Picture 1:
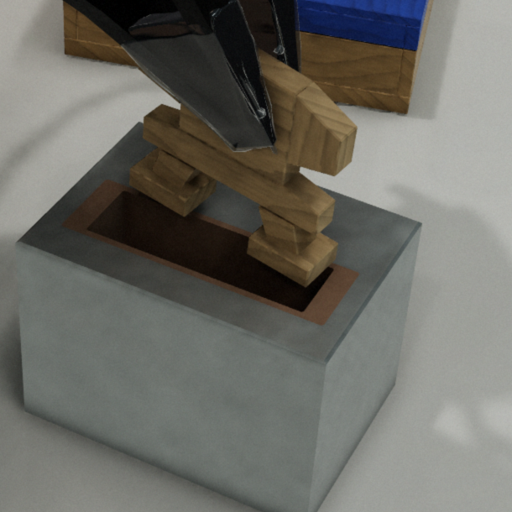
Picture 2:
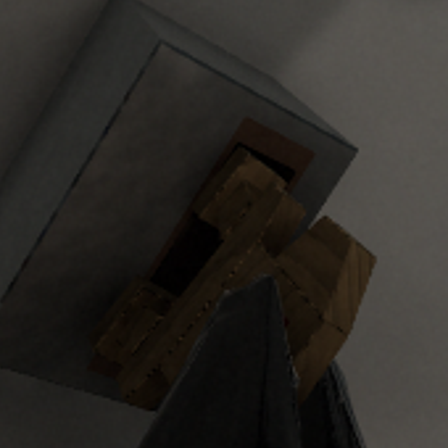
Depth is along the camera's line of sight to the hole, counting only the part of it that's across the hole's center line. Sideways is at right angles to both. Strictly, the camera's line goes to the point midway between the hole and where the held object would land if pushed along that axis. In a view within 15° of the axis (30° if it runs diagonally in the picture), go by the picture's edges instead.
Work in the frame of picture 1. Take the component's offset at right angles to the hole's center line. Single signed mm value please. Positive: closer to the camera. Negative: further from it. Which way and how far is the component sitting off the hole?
-5.0
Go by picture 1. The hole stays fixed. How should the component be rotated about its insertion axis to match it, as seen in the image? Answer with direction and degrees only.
counterclockwise 9.1 degrees
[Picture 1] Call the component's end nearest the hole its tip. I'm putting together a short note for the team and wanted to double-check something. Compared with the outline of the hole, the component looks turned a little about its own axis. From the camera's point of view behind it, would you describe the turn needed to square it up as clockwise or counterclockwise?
Counterclockwise
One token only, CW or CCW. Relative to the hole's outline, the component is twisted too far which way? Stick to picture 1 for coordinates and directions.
CW
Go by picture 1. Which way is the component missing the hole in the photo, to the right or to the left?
It's missing it to the right.
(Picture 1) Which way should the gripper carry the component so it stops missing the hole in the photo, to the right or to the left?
It should carry it to the left.
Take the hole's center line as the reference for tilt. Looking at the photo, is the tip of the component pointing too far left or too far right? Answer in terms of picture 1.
It's pointing too far left.
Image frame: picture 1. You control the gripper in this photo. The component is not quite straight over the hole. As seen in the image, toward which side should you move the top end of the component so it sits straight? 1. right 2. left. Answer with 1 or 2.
2
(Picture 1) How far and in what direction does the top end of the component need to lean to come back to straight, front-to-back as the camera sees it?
3.6° away from the camera
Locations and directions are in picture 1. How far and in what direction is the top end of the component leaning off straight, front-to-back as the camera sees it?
3.6° toward the camera
